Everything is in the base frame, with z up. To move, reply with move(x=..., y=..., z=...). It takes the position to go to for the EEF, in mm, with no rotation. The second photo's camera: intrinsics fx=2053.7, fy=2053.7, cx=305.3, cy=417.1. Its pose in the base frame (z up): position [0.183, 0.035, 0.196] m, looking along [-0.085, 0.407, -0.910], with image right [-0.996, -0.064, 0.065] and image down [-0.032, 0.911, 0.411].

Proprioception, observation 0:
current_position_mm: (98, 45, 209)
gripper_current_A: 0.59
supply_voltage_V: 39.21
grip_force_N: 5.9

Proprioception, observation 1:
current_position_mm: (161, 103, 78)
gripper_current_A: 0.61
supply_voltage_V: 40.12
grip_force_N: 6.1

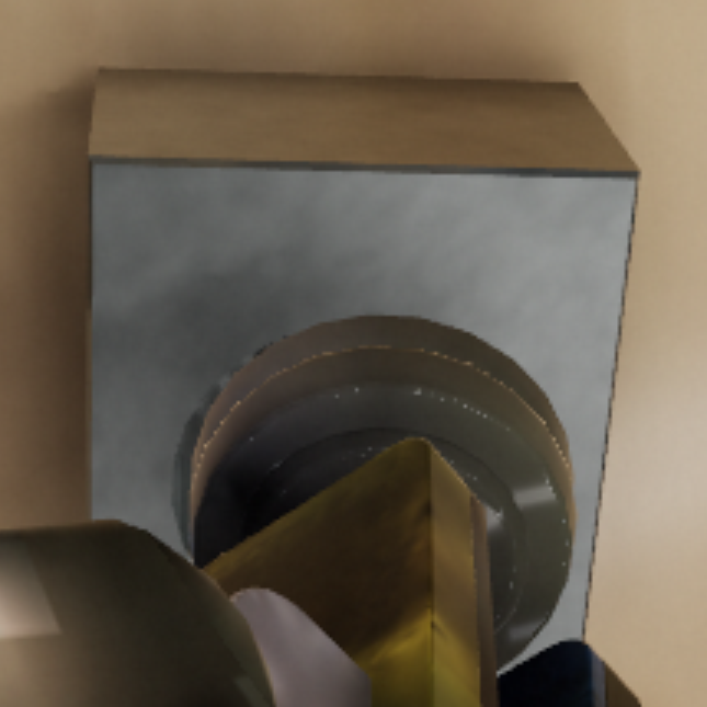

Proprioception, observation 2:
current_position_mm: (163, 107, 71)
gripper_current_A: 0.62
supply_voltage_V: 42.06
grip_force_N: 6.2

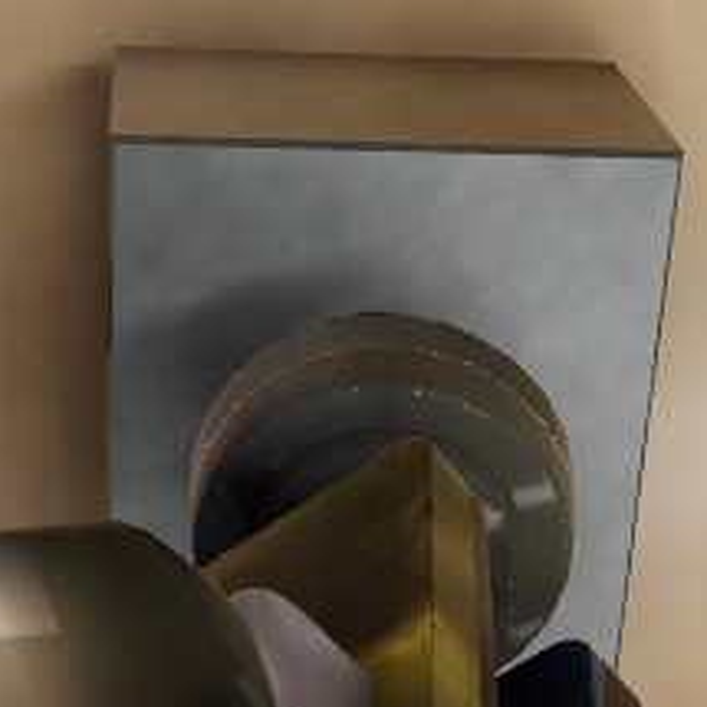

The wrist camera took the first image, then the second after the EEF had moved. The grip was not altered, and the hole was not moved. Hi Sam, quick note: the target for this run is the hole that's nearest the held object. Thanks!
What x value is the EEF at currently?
163 mm

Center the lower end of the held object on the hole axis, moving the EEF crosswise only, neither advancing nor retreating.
move(x=161, y=114, z=71)

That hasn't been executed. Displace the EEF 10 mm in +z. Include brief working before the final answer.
Now at (163, 107, 71)
Move by (0, 0, 10)
x: 163 + 0 = 163
y: 107 + 0 = 107
z: 71 + 10 = 81
Final answer: move(x=163, y=107, z=81)
